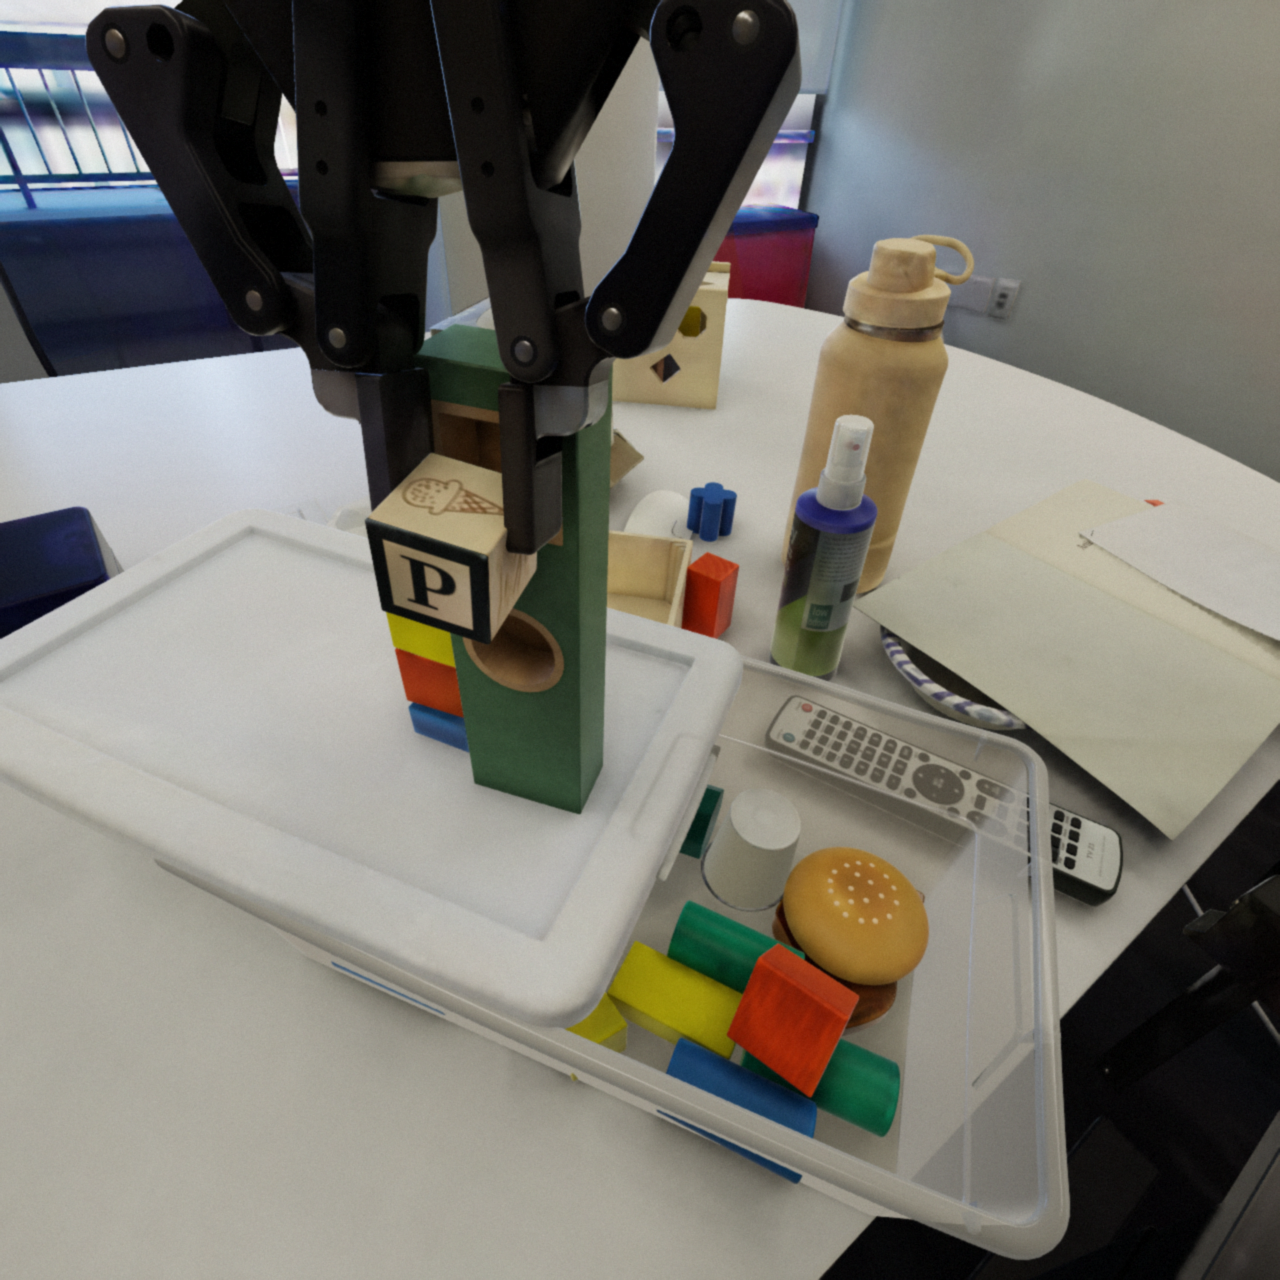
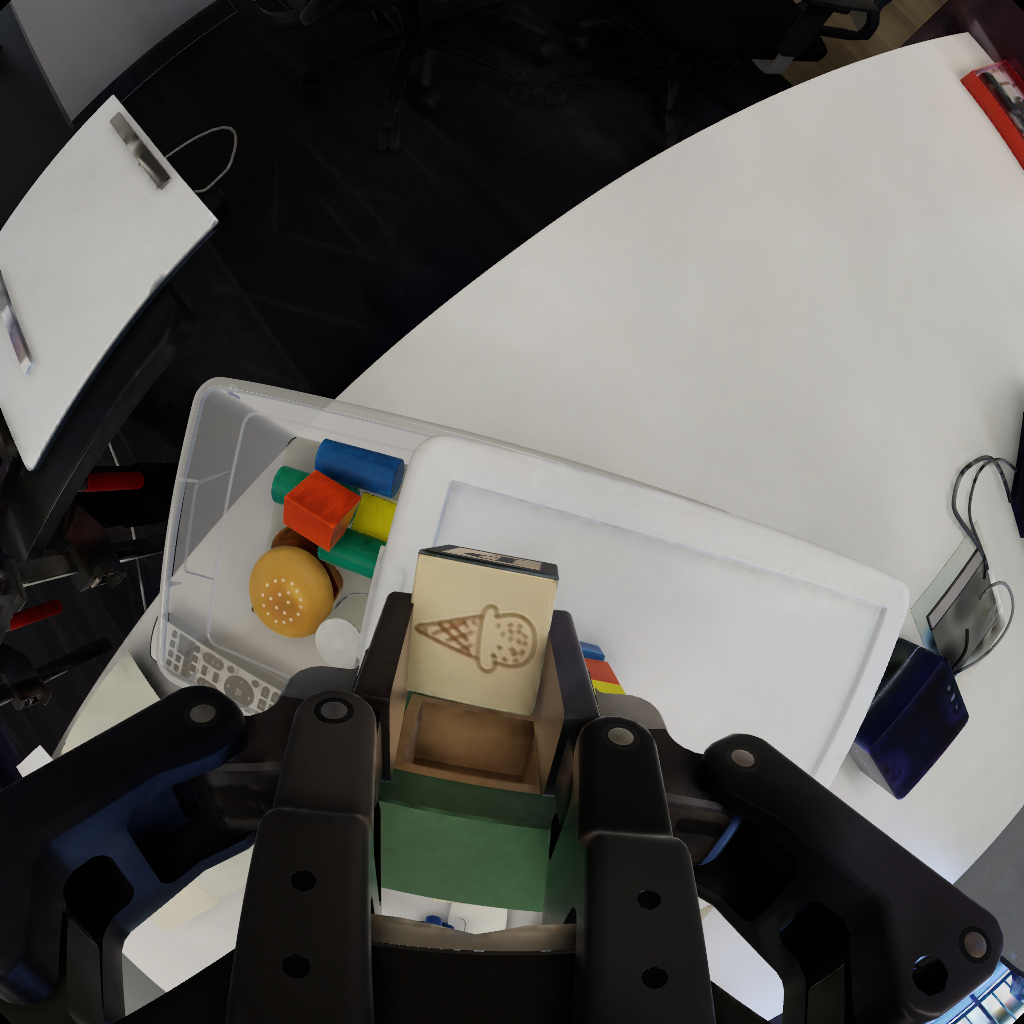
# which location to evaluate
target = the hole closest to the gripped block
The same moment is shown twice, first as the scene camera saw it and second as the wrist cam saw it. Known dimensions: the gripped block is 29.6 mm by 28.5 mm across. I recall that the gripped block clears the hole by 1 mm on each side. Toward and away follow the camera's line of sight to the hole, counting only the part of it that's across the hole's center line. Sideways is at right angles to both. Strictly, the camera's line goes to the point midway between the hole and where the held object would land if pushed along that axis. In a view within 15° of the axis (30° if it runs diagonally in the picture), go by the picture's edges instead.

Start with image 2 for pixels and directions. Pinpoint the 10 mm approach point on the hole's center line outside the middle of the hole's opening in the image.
(484, 705)

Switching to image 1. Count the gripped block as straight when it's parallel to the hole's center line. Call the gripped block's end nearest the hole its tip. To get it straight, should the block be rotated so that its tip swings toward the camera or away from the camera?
Away from the camera

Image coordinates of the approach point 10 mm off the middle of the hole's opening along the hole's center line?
(479, 491)

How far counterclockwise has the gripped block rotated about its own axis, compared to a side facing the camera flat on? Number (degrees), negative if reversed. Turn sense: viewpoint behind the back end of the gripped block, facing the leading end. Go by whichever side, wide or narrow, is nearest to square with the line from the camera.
30

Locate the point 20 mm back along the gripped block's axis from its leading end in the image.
(450, 558)

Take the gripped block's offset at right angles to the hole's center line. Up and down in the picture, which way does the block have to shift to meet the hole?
Up

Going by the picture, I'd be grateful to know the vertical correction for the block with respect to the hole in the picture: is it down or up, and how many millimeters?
Up, 5.0 mm

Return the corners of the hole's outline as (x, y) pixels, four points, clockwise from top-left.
(437, 412), (548, 432), (551, 534), (451, 512)

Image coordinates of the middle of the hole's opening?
(496, 475)

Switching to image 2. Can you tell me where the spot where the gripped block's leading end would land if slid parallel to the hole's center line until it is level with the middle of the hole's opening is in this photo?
(465, 730)

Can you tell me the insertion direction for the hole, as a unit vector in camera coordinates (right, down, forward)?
[-0.19, 0.98, 0.07]

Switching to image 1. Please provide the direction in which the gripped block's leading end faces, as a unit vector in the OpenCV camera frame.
[0.29, -0.67, 0.68]

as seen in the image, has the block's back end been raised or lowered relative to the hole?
it's been lowered.

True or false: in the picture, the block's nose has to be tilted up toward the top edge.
False

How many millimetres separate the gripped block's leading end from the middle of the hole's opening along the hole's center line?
13.2 mm

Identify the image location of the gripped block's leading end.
(486, 513)

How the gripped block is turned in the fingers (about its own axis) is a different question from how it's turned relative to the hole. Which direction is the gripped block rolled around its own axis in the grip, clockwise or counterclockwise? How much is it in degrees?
10 degrees clockwise

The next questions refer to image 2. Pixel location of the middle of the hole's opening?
(477, 740)

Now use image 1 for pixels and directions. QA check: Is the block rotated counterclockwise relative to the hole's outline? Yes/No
No

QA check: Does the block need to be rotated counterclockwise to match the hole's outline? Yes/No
Yes

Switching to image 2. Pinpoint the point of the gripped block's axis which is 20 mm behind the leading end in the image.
(488, 604)

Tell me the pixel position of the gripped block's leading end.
(474, 684)

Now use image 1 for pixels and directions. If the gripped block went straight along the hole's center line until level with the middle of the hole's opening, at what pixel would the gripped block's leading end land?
(508, 490)
